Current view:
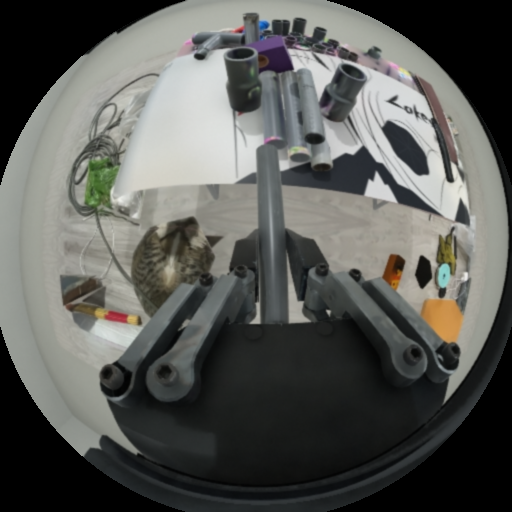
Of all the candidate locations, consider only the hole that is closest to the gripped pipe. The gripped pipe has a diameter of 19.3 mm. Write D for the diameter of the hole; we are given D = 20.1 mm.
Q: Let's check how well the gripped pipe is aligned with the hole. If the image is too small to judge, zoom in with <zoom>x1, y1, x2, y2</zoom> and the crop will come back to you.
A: <zoom>180, 10, 400, 230</zoom>
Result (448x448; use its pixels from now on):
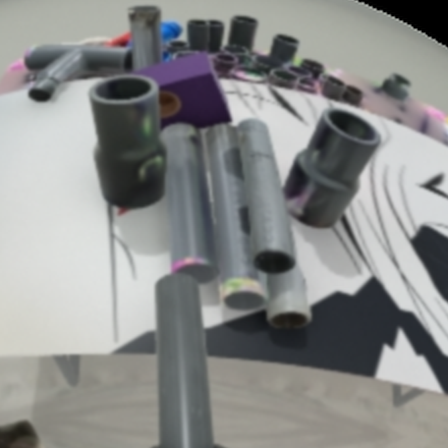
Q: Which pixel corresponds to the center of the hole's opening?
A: x=161, y=104
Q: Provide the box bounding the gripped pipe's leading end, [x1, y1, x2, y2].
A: [154, 272, 199, 301]
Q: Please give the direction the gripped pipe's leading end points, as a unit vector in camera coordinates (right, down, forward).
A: [-0.02, -0.98, 0.19]
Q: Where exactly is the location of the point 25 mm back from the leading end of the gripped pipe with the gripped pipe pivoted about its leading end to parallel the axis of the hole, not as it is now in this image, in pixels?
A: x=178, y=338
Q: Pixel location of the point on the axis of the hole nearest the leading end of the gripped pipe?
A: x=167, y=293
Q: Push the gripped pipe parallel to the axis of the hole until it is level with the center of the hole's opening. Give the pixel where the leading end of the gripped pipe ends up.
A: x=167, y=97
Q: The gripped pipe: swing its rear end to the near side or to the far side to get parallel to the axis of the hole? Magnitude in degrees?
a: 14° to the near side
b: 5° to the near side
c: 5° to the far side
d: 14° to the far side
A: d
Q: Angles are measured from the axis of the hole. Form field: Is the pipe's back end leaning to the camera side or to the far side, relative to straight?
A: The back end leans 14° to the camera side.
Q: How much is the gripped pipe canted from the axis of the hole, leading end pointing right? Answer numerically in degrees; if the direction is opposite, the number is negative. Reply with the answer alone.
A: -1
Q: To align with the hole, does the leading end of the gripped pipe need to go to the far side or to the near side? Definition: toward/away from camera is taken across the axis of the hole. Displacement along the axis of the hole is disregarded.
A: Far side
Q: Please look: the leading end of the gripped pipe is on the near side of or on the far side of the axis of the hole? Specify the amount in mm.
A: 5.9 mm to the near side
